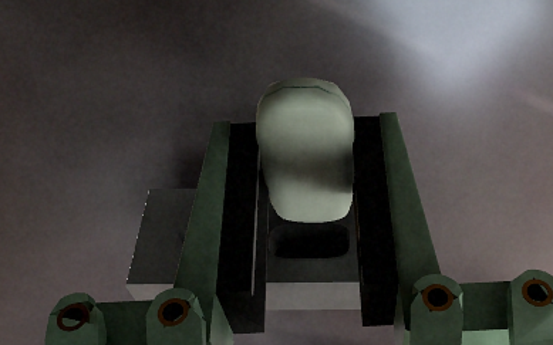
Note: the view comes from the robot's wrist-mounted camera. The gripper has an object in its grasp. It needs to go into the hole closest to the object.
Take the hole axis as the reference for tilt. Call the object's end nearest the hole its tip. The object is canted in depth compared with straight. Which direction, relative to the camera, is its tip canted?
Away from the camera
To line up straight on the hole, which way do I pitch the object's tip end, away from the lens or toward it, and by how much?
Toward the lens, 4°
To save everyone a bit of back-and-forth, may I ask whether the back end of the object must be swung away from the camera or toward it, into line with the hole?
Away
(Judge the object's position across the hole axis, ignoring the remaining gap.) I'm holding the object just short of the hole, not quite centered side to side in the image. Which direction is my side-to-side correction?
Leftward.
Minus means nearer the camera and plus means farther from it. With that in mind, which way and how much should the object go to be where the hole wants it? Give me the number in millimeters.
-4 mm
